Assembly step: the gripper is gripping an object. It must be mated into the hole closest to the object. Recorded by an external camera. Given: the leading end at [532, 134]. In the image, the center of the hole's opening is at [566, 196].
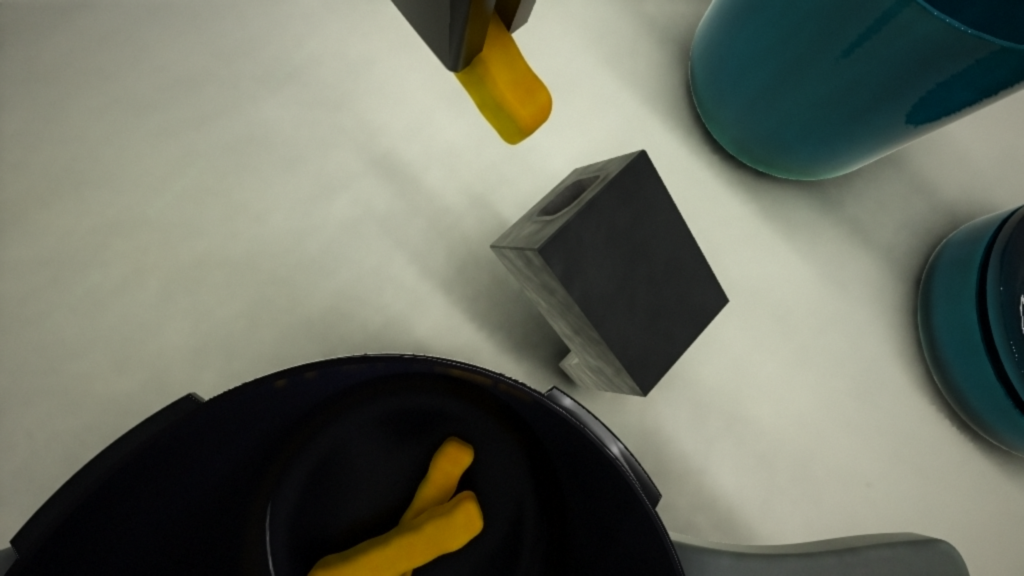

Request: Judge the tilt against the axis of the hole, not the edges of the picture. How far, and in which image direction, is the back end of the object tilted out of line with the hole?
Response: 2° to the right

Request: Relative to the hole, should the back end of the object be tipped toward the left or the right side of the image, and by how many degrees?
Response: Toward the left side, 2 degrees

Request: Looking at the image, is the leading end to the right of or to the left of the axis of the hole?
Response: Right

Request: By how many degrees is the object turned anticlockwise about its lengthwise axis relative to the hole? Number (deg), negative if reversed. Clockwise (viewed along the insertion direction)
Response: 8

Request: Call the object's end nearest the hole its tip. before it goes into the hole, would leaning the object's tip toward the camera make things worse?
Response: no

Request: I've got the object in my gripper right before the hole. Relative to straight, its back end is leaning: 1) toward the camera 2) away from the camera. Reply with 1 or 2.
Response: 1
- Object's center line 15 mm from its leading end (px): [496, 74]
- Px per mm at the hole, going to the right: 4.1
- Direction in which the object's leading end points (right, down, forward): [0.56, 0.74, 0.38]
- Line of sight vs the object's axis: 83 degrees
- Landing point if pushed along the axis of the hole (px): [571, 192]
